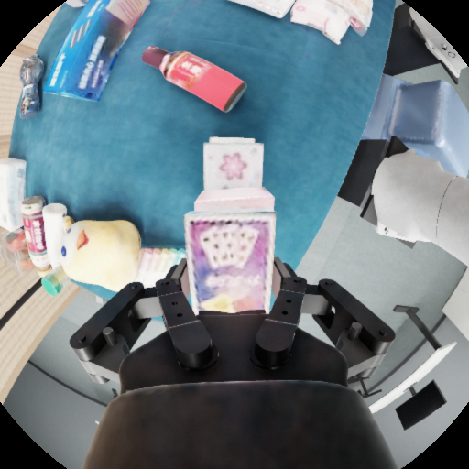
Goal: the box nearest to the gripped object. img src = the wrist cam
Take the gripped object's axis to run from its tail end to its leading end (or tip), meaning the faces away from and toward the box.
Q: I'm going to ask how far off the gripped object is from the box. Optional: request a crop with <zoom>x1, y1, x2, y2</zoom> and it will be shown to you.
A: <zoom>120, 130, 330, 340</zoom>
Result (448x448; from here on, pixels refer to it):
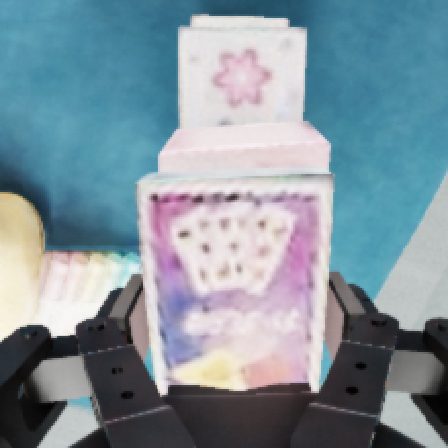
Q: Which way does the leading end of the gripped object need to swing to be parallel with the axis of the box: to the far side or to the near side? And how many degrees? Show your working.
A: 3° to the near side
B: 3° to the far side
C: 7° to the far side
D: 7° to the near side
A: If it were straight, the gripped object would be seen about 32° from end-on
It's seen about 25° from end-on
Its tail end leans 32 - 25 = 7° to the near side, so its leading end points to the far side
Answer: D
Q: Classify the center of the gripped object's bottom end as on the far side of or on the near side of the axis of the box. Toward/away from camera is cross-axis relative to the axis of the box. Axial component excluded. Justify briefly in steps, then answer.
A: Leading end at (235, 292), box at (240, 263)
Gap along the axis ≈ 17.6 mm
Pushed straight on, it lands at (234, 269)
Its miss has a component of 6.4 px to the far side
Scale that way ≈ 2.13 px/mm
Offset = 6.4 / 2.13 = 3.0 mm
Answer: Far side
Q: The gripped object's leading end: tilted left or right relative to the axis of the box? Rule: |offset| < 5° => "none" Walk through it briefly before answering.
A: Leading end at (235, 292)
10 mm back along its center line: (235, 304)
If it were straight, that would be at (235, 307)
The difference has a component of 0.2 px right
At about 2.82 px/mm, that's 0.2 / 2.82 = 0.1 mm
Its tail end leans asin(0.1 / 10) = 1° that way, so its leading end points left
Answer: none
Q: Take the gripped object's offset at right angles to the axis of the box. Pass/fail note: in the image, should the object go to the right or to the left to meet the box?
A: To the right
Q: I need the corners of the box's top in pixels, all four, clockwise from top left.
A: (148, 143), (331, 143), (312, 354), (168, 356)
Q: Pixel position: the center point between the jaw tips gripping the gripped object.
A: (236, 299)
